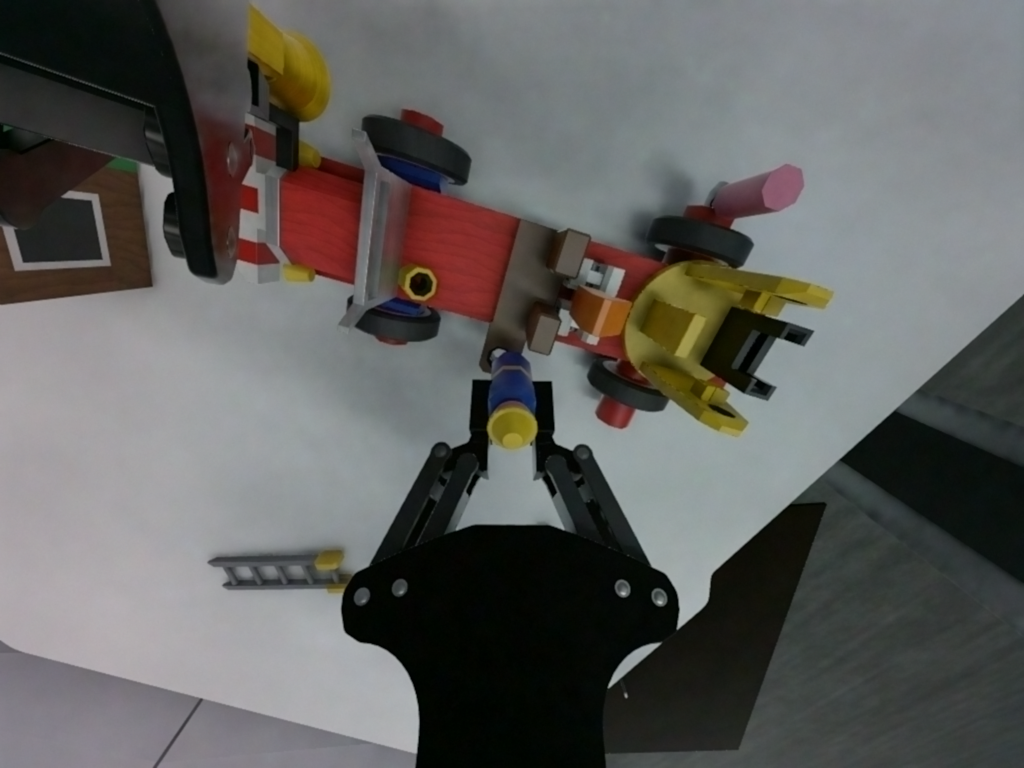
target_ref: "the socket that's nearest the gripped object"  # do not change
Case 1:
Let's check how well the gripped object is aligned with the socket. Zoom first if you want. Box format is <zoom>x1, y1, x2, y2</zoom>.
<zoom>470, 310, 570, 410</zoom>
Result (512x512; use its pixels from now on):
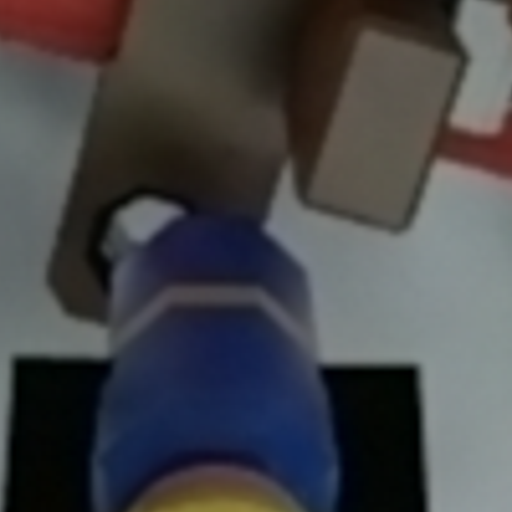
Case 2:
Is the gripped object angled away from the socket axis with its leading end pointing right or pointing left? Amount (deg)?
left, 1°
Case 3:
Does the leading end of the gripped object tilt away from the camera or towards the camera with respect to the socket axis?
towards
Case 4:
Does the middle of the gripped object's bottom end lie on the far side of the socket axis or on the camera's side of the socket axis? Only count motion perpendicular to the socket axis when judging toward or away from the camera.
camera's side
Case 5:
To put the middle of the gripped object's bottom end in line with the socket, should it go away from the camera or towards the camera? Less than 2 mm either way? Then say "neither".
away
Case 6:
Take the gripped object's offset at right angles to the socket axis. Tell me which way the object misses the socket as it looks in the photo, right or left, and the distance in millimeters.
Right, 5.5 millimeters
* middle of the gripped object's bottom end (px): [210, 233]
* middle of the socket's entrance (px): [149, 250]
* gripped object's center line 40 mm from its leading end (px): [213, 439]
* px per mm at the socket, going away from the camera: 9.9
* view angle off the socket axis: 19°
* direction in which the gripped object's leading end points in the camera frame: [-0.01, -0.44, 0.90]
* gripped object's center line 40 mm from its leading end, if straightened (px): [202, 409]
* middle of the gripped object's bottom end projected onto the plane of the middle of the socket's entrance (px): [210, 219]
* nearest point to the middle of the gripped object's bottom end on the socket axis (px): [147, 265]
